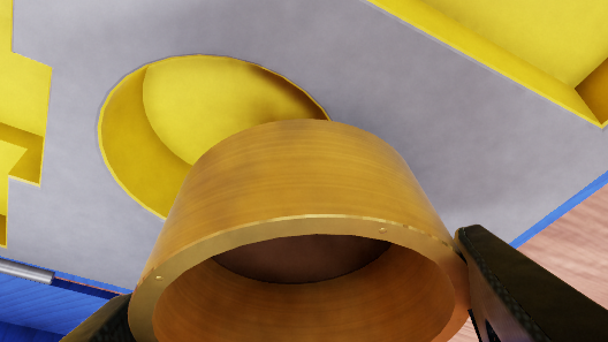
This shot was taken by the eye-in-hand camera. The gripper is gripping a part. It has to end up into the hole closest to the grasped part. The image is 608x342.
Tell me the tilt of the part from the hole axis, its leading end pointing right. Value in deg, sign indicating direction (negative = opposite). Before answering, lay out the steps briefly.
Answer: Leading end at (300, 211)
20 mm back along its center line: (305, 294)
If it were straight, that would be at (294, 294)
The difference has a component of 11.5 px right
At about 5.46 px/mm, that's 11.5 / 5.46 = 2.1 mm
Its back end leans asin(2.1 / 20) = 6° that way, so its leading end points left
So: -6
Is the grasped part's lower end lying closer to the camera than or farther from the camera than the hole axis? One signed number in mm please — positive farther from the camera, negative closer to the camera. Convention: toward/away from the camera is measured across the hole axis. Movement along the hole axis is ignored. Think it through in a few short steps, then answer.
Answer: Leading end at (300, 211), hole at (224, 165)
Gap along the axis ≈ 15.9 mm
Pushed straight in, it lands at (303, 162)
Its miss has a component of 16.8 px closer to the camera
Scale that way ≈ 2.99 px/mm
Offset = 16.8 / 2.99 = 5.6 mm
So: -5.6
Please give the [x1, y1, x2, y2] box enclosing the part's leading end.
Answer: [179, 116, 416, 277]
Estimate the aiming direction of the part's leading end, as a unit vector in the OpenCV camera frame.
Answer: [-0.09, -0.68, 0.73]
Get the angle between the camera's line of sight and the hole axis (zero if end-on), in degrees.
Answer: 44°
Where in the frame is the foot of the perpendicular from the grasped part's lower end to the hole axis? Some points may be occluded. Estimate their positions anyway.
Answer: (210, 214)
